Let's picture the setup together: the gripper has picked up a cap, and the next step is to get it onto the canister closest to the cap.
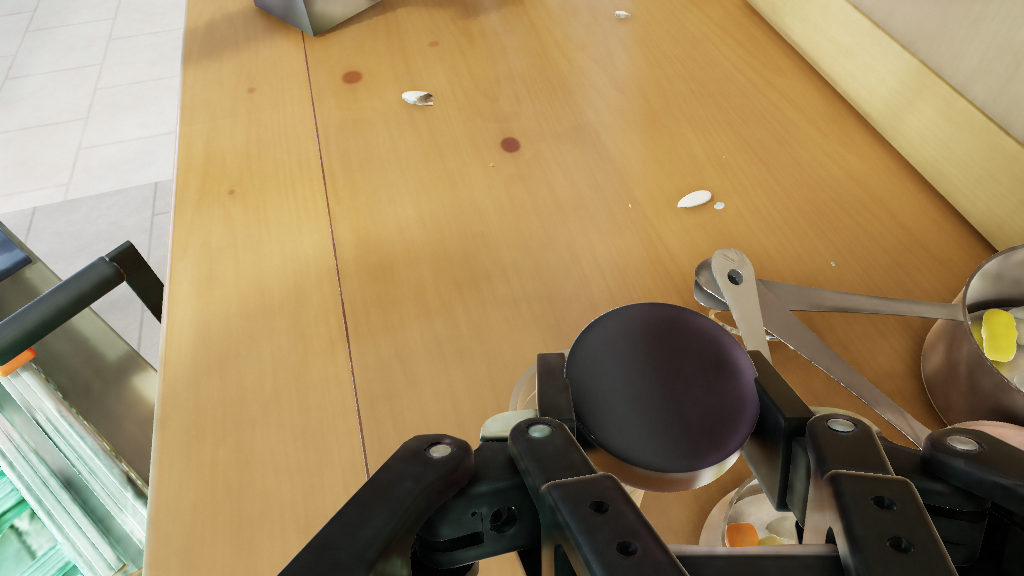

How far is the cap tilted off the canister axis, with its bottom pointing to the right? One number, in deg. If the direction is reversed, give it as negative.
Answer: -0.4
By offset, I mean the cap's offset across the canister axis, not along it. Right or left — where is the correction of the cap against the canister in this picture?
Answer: Left
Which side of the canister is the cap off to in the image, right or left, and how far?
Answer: Right, 17 mm
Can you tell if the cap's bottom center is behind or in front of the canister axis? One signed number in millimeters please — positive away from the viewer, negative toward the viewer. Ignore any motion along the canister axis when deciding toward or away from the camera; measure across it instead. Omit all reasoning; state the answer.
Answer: 0
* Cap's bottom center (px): (654, 403)
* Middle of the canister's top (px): (582, 410)
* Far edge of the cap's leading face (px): (664, 329)
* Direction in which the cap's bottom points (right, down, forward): [0.04, 0.61, 0.79]
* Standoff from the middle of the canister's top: 11 mm
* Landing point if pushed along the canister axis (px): (648, 424)
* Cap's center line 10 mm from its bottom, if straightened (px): (659, 382)
